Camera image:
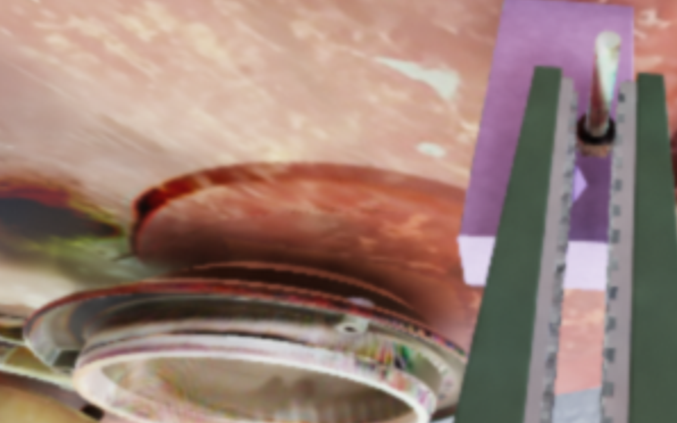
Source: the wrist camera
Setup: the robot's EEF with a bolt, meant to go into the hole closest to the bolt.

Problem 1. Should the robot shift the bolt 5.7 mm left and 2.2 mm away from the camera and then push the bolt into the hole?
No. Tilt the bolt's back end 4° toward the camera, pivoting on its leading end. Then make that move, and push it straight in.
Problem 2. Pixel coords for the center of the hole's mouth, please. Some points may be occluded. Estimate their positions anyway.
(563, 183)
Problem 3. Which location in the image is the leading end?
(594, 141)
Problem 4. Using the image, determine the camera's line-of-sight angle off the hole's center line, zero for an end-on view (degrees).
31°
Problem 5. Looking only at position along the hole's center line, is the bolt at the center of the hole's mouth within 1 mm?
no
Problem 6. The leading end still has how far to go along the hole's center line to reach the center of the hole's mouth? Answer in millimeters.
19.4 mm
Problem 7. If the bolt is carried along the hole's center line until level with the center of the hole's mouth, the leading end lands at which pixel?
(589, 193)
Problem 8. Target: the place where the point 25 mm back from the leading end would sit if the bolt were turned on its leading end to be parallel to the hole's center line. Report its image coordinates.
(604, 54)
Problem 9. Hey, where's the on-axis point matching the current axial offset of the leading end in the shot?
(565, 129)
